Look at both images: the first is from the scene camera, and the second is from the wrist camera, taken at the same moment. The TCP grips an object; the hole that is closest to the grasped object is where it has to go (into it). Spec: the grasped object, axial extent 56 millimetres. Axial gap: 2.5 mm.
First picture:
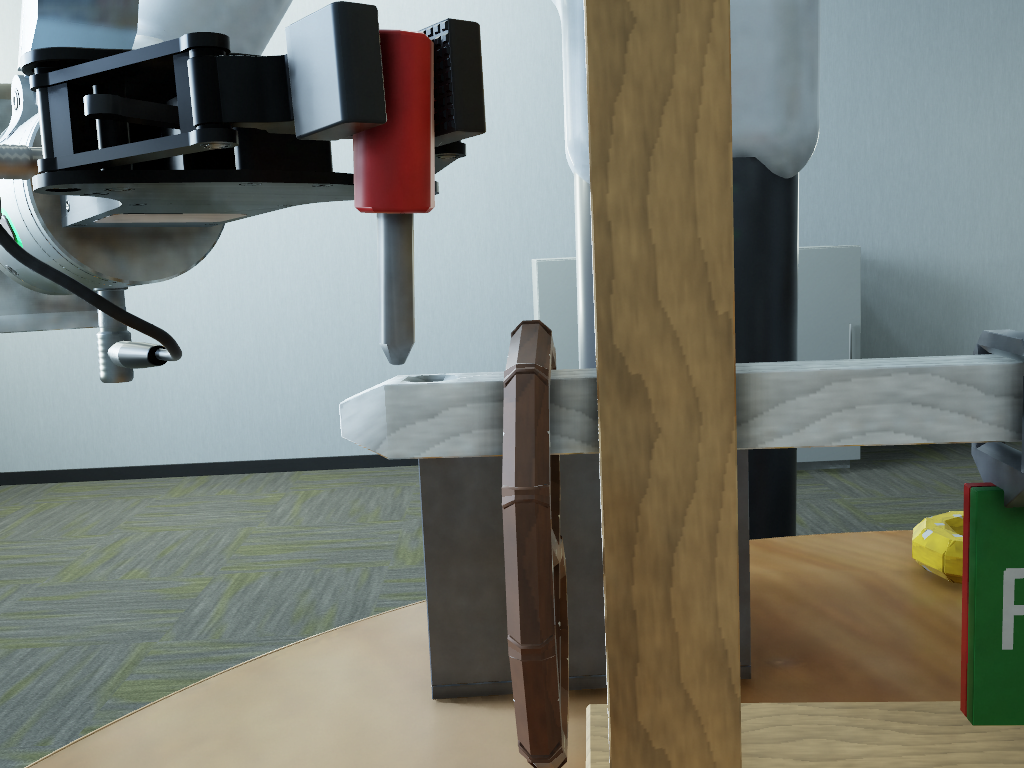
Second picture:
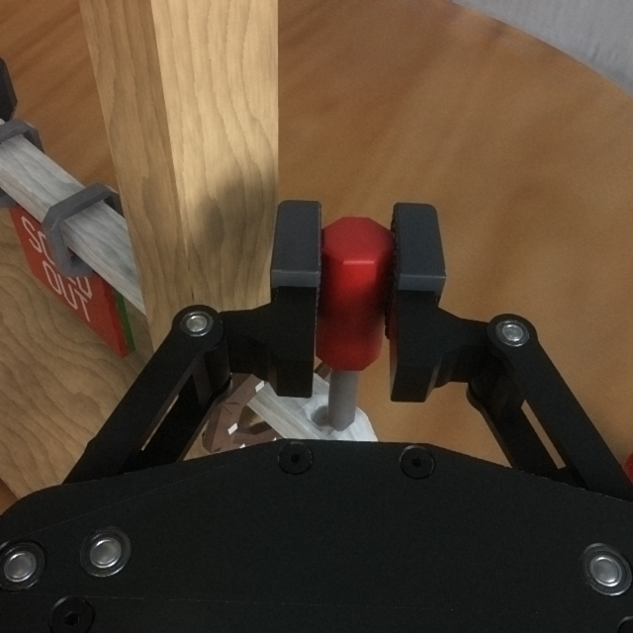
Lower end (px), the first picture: (397, 364)
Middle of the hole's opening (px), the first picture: (430, 378)
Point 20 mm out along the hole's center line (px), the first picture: (424, 264)
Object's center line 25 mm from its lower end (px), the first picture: (395, 222)
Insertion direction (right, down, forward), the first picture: [0.05, 0.99, 0.13]
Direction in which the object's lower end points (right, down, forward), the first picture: [-0.01, 0.98, 0.19]
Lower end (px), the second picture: (339, 427)
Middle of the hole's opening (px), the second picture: (325, 412)
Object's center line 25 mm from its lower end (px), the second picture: (346, 354)
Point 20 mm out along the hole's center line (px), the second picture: (330, 361)
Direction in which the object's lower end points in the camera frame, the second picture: [-0.03, 0.70, 0.71]
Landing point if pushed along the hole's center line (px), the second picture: (339, 433)
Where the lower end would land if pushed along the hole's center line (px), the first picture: (398, 378)

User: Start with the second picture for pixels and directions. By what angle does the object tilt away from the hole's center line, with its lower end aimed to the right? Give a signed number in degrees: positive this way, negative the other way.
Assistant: +1

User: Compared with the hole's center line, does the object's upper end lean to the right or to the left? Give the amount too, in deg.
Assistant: 1° left

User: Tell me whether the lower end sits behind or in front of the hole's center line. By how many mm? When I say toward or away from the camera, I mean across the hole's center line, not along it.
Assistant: 5 mm in front

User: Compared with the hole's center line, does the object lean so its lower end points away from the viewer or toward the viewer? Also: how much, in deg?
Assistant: 4° toward

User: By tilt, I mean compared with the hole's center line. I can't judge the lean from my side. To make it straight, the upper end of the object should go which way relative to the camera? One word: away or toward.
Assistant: toward

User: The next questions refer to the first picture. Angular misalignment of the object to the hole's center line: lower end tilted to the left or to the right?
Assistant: Left
